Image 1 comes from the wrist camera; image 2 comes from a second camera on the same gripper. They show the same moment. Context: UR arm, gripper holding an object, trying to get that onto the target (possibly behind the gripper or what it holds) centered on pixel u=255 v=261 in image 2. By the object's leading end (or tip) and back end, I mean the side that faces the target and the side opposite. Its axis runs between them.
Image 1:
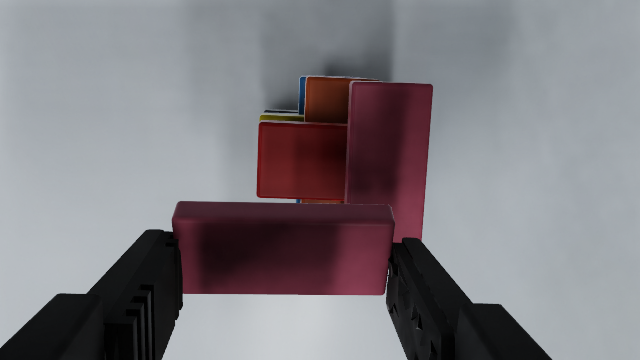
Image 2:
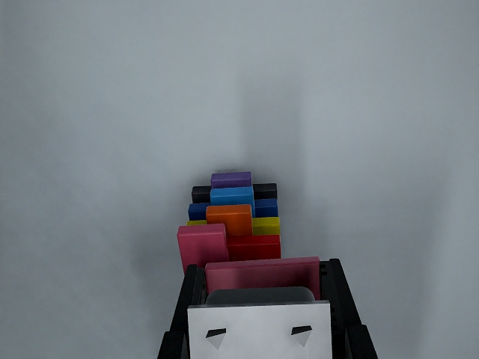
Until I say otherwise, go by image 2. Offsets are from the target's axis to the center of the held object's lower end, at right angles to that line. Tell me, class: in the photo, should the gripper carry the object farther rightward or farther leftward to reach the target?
It should carry it farther leftward.
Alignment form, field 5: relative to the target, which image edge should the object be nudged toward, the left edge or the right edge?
Left edge
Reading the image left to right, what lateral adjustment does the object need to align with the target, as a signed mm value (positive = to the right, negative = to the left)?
-3.6 mm
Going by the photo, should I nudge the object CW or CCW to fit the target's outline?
Nudge it 2° CW.
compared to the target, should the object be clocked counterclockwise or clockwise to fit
clockwise
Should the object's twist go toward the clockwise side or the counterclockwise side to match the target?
clockwise
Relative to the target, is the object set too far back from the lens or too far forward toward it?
Too far forward toward the lens, 11.7 mm.
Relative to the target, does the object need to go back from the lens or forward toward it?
Back from the lens, 11.7 mm.
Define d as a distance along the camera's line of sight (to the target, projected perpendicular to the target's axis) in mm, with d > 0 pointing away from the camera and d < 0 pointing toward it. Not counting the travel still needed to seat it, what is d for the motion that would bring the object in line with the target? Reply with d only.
11.7
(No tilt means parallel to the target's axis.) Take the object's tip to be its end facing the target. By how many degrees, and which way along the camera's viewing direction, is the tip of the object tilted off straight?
19° away from the camera
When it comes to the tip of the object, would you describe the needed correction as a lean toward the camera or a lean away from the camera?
Toward
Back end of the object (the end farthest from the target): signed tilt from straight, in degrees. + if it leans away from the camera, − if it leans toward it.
-19°
